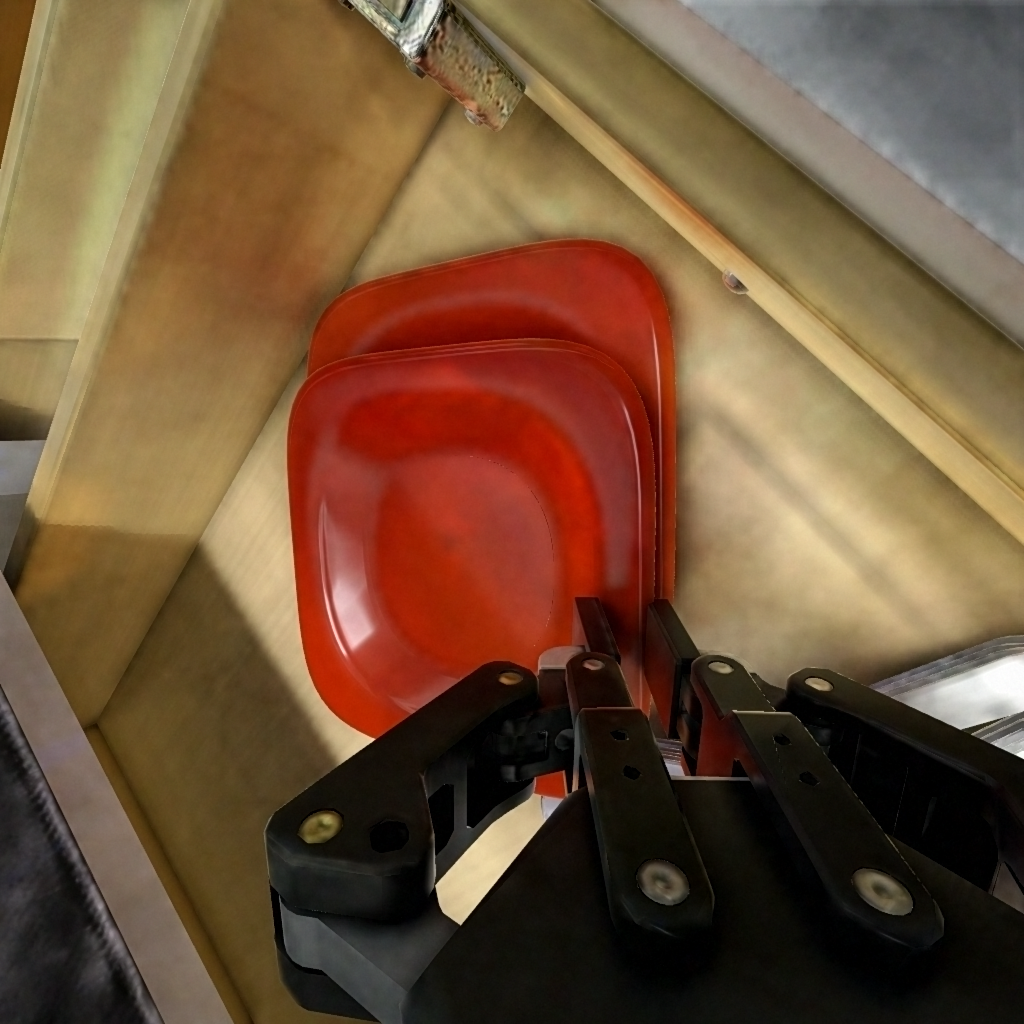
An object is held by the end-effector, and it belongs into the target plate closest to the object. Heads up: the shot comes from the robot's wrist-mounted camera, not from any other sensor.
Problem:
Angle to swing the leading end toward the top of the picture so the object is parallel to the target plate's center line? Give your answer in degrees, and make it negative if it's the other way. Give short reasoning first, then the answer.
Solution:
Leading end at (459, 560)
10 mm back along its center line: (443, 566)
If it were straight, that would be at (443, 566)
The difference has a component of 0.3 px toward the bottom of the picture
At about 2.81 px/mm, that's 0.3 / 2.81 = 0.1 mm
Its tail end leans asin(0.1 / 10) = 1° that way, so its leading end points toward the top of the picture
So: -1
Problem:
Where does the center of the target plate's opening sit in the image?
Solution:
(454, 483)
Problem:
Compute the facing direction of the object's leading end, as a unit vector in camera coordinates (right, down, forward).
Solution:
[0.49, -0.14, 0.86]
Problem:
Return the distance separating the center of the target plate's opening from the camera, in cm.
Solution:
20.8 cm
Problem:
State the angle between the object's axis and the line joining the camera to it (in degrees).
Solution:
38 degrees
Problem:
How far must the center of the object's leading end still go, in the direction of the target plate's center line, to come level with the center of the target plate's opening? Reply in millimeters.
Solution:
2.5 mm
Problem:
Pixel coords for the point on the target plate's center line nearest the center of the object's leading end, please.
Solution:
(450, 483)
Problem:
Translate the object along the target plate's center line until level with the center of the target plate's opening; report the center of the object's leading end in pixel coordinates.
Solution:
(463, 559)
